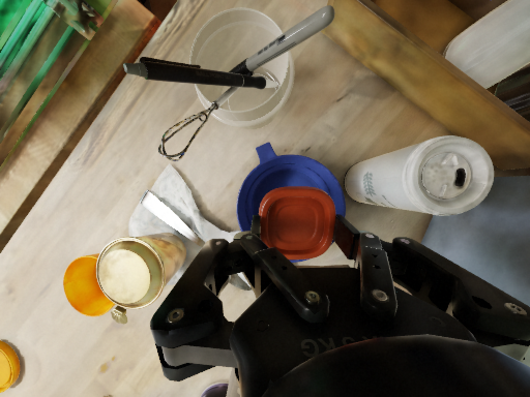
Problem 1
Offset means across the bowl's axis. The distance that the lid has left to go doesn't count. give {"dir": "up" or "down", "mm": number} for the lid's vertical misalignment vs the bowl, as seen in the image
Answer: {"dir": "down", "mm": 11}
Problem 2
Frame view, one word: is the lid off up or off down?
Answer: down
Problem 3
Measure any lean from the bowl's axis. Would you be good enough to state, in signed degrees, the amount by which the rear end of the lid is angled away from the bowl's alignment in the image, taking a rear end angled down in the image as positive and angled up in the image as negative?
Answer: +12°
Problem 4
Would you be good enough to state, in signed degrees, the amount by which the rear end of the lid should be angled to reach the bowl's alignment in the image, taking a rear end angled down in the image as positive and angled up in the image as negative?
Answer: -12°
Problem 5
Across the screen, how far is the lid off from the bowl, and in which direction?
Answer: 5 mm to the right
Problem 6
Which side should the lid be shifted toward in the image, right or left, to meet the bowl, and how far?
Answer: Left, 5 mm
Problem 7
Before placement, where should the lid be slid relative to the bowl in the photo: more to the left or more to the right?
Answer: It should be slid more to the left.
